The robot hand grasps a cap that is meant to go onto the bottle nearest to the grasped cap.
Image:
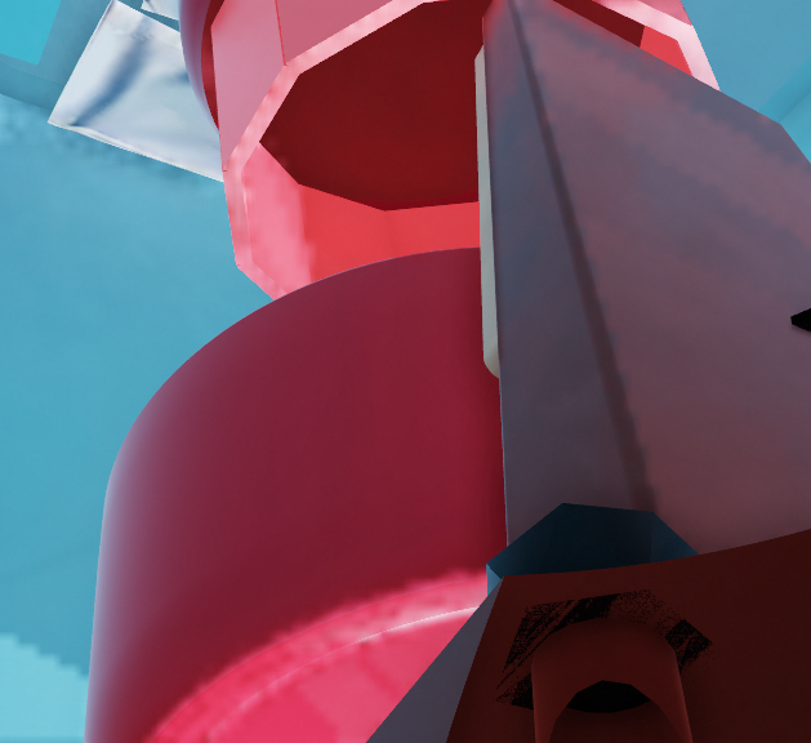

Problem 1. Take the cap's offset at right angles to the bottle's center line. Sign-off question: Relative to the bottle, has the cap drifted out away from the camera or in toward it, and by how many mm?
Out away from the camera, 3.2 mm
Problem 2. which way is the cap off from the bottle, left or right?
left
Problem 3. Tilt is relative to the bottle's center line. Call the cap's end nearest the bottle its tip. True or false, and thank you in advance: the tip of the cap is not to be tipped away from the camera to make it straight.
True
